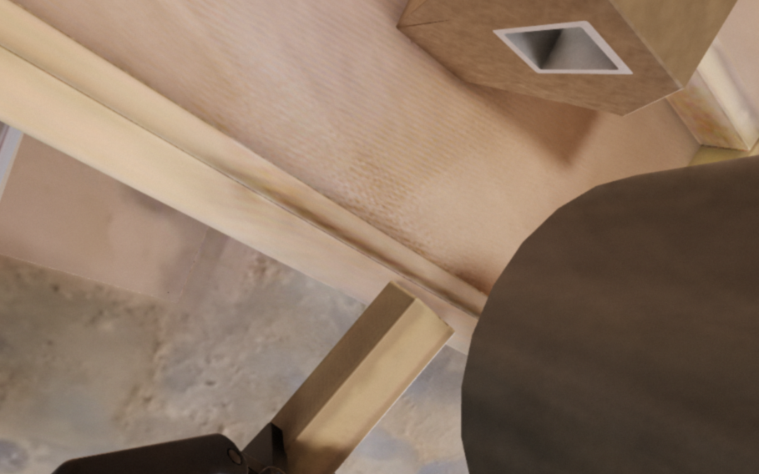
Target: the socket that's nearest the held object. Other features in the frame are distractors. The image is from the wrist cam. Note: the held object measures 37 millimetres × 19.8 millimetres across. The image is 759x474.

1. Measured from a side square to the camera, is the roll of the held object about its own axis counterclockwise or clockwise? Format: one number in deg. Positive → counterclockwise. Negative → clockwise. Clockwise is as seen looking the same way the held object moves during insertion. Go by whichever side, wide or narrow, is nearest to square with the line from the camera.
-21
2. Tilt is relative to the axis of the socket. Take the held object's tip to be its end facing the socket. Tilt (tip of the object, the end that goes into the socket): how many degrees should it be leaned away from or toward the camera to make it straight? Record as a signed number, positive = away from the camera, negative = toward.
-10°
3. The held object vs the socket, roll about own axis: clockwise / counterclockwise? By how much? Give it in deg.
16° counterclockwise
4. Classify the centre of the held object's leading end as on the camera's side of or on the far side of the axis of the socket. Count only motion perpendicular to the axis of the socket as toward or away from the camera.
camera's side
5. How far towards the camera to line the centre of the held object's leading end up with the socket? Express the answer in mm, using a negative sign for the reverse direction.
-4.2
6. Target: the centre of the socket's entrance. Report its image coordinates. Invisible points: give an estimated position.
(558, 50)
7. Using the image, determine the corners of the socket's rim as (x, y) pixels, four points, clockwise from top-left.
(502, 33), (581, 26), (619, 69), (540, 69)
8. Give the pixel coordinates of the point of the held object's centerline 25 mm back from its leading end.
(378, 354)
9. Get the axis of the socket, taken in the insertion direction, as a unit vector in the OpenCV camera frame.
[0.47, -0.86, -0.19]
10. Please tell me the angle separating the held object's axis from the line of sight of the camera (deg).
88
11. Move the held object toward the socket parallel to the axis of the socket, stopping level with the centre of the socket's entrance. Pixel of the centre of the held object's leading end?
(561, 46)
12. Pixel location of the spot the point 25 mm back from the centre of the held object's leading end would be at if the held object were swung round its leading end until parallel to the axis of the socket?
(390, 360)
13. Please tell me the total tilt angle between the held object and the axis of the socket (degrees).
15
